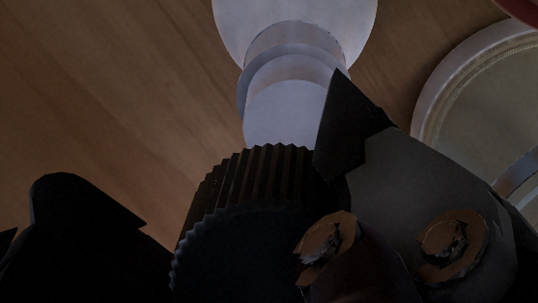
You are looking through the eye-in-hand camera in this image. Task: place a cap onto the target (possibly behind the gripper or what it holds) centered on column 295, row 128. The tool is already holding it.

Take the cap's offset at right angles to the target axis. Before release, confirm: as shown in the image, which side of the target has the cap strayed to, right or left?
Left
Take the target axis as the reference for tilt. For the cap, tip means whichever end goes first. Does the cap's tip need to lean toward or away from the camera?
It needs to lean toward the camera.
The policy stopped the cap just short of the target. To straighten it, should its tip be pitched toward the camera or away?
Its tip should be pitched toward the camera.
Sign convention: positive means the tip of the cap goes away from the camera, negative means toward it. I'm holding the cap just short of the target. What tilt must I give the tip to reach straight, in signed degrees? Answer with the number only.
-2.5
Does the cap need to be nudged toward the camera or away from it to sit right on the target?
Away from it
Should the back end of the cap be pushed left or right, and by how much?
Right, 2.6°
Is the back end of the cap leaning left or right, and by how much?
Left, 2.6°
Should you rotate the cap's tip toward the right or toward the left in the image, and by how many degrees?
Toward the left, 2.6°
